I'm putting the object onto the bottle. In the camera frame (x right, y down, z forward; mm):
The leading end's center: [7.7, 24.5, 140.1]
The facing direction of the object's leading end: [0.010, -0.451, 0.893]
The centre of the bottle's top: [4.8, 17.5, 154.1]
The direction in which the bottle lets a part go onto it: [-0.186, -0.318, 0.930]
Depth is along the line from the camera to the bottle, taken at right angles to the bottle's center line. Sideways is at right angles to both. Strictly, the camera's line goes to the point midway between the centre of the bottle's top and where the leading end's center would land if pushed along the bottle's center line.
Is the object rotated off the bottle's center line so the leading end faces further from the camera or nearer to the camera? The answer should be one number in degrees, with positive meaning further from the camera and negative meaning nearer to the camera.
-2.6
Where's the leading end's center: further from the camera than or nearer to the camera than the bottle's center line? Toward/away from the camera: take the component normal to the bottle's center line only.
further
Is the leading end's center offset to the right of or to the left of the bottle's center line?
left
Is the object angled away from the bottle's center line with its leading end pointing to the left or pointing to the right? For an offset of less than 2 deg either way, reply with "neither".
right
